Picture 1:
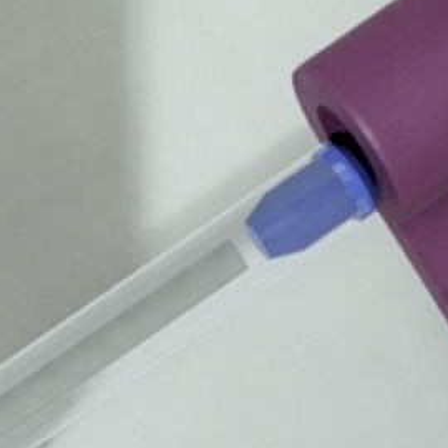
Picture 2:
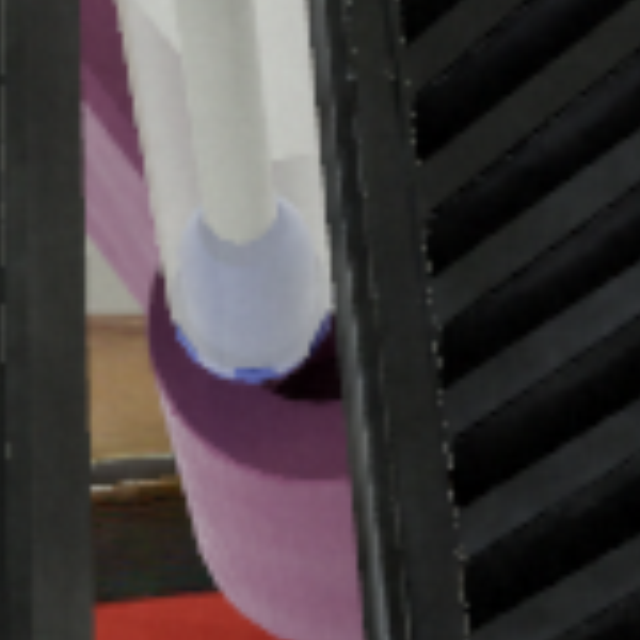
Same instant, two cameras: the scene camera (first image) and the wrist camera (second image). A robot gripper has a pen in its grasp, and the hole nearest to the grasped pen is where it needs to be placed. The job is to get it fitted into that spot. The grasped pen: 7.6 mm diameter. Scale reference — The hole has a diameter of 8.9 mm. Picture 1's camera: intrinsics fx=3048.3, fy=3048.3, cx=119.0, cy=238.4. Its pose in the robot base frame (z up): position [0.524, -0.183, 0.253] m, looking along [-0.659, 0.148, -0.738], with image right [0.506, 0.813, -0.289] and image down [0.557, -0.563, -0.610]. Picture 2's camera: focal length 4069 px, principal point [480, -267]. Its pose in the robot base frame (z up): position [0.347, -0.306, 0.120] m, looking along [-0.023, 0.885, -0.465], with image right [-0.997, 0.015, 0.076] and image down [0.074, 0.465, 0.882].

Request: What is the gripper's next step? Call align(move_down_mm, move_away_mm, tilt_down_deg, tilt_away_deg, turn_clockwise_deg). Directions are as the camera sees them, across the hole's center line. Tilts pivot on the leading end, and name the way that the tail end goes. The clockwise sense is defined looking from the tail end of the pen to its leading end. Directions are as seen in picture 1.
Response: align(-2.4, 2.0, 0, -1, 0)

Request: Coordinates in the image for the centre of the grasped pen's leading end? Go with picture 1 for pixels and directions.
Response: [358, 171]

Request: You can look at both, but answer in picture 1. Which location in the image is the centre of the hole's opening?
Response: [346, 146]

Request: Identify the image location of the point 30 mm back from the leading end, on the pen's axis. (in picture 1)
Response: [77, 365]

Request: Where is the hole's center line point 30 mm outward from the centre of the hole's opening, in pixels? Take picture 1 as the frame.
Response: [69, 339]

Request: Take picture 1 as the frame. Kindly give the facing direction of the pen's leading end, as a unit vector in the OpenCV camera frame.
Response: [0.82, -0.56, 0.12]

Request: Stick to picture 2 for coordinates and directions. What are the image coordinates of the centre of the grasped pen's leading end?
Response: [253, 313]

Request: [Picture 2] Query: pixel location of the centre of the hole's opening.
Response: [320, 313]

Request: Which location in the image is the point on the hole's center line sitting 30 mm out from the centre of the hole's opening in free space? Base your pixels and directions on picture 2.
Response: [284, 65]

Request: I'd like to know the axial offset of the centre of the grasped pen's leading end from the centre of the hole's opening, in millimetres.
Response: 0.9 mm

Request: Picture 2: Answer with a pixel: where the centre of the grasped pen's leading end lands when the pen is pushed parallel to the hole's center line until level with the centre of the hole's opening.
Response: [254, 319]

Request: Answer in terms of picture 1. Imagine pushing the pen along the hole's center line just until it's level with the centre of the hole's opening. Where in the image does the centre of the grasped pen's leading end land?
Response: [366, 165]
